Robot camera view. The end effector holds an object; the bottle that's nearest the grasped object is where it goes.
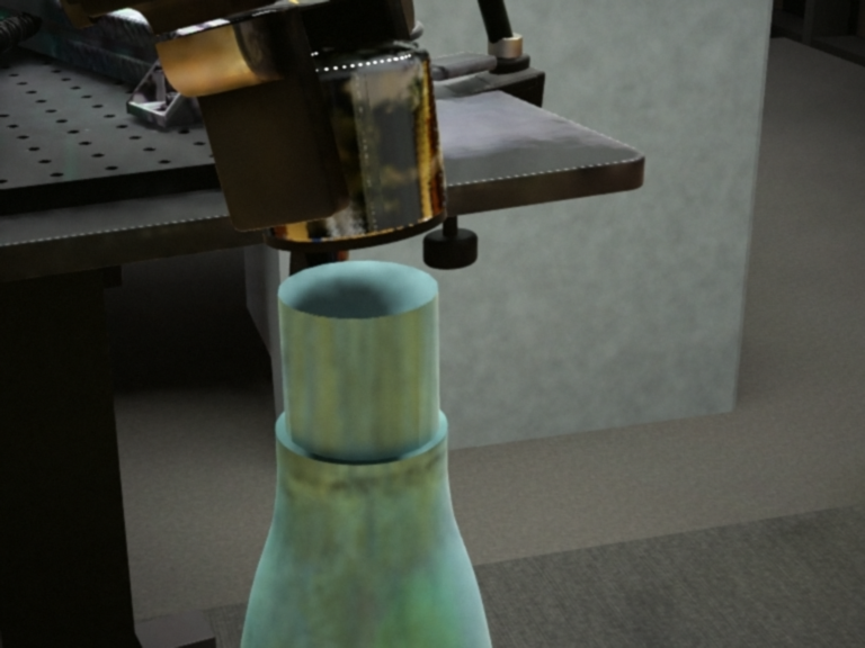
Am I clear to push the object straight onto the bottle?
No. Swing the object's back end 8° right and 4° closer to the camera, pivoting on its lower end. Then slide it straight on.

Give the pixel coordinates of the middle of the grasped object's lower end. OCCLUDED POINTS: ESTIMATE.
(355, 227)

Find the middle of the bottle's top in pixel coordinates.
(358, 287)

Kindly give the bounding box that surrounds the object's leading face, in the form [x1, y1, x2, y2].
[264, 202, 446, 255]

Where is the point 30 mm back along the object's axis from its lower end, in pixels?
(331, 75)

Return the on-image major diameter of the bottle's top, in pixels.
160 px

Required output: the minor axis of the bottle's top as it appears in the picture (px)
57 px

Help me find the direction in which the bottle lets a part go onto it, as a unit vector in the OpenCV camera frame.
[0.00, 0.92, 0.38]

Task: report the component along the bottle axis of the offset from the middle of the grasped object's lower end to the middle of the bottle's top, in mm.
12.6 mm

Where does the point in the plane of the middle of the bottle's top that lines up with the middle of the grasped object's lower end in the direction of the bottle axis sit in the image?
(356, 287)

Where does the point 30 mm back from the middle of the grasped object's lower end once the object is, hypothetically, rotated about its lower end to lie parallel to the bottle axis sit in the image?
(352, 76)
